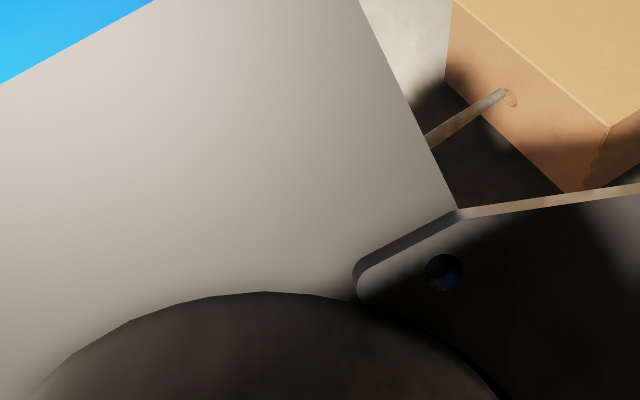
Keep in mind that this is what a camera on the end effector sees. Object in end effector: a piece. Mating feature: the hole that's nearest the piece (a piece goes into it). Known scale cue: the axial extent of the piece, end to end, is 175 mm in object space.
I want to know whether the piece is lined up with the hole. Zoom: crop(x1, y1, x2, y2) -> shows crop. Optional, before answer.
crop(420, 50, 540, 170)
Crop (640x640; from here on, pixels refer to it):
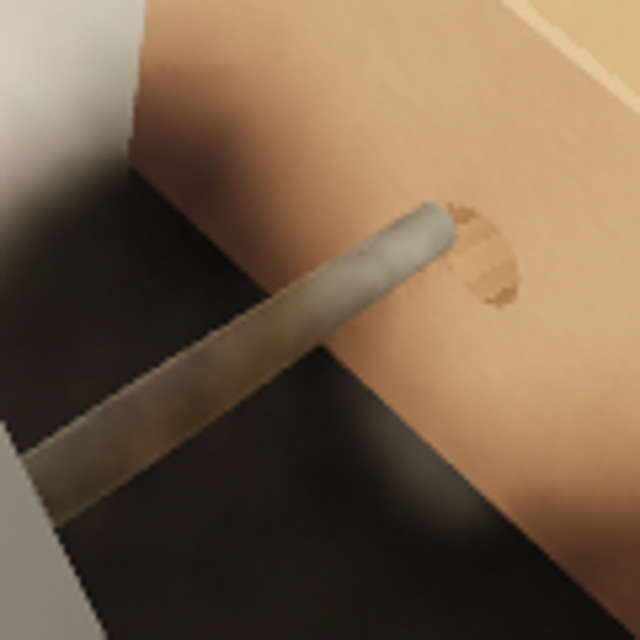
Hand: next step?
Tilt the piece's back end 4° toward the top of the picture and 5° to the far side, pivoting on its leading end. Shift the piece 2.7 mm toward the bottom of the picture and 0.7 mm to the near side. Then push it straight in.
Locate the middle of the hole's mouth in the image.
(481, 257)
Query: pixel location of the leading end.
(436, 226)
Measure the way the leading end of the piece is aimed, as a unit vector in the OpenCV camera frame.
[0.79, -0.52, 0.33]
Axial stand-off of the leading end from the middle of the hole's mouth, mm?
1.0 mm
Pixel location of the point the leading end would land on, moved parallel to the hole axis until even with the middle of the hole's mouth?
(450, 218)
